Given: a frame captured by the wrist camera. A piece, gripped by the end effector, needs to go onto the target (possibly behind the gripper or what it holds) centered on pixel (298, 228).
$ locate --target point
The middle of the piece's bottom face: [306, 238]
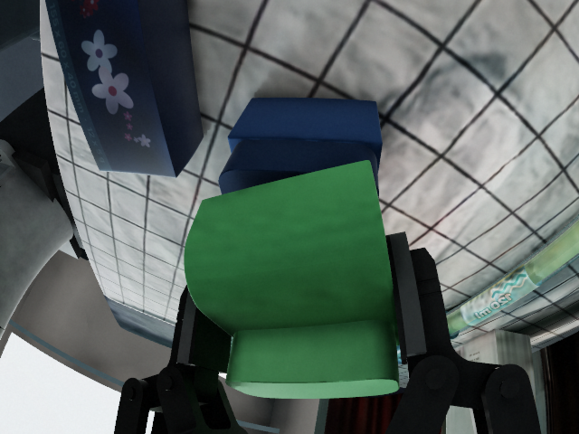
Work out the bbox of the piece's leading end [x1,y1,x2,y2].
[201, 158, 391, 286]

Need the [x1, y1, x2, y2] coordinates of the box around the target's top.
[212, 168, 383, 274]

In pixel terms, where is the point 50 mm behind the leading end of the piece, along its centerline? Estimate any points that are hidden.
[297, 360]

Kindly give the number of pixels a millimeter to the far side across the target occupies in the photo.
1.5

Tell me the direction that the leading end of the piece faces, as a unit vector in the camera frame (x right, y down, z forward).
[0.08, -0.71, 0.70]

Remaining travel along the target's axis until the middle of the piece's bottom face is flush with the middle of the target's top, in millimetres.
4.0 mm

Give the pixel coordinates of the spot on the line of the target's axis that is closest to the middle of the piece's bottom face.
[297, 236]

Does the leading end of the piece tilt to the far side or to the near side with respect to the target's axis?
Far side

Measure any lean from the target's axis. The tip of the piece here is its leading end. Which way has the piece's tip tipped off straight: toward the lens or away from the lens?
Away from the lens, by 3°.

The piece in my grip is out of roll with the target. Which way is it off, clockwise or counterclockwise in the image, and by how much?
Counterclockwise, by 17°.

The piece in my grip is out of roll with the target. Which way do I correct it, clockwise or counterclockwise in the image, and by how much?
Clockwise, by 17°.

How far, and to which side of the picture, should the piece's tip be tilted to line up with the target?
5° to the right

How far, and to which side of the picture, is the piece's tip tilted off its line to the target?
5° to the left
